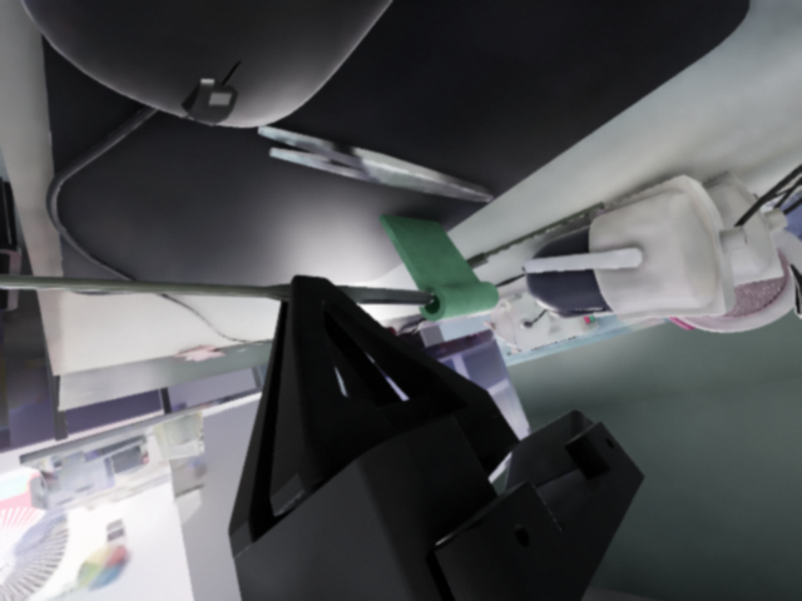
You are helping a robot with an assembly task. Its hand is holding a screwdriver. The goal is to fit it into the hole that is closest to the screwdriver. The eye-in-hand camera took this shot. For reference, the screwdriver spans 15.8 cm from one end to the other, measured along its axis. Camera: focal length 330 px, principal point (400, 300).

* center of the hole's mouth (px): (431, 304)
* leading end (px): (429, 298)
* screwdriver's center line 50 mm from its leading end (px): (358, 295)
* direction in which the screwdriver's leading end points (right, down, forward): [0.69, 0.02, 0.73]
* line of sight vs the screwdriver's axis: 38.6 deg
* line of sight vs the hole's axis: 39.4 deg
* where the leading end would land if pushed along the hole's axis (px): (431, 298)
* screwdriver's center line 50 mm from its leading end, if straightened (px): (358, 307)
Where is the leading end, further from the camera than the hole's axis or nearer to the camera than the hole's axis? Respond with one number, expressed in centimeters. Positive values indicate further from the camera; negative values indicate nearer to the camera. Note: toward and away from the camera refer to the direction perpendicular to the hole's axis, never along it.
-0.05
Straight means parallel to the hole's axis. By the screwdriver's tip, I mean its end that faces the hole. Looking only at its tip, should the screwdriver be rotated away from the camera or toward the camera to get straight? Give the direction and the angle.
Toward the camera, 1.6°
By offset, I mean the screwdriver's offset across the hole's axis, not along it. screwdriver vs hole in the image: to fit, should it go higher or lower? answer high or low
low
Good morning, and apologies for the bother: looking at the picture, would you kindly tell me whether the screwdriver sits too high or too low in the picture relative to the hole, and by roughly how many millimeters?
Too high, by 3.1 mm
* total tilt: 6.1 deg
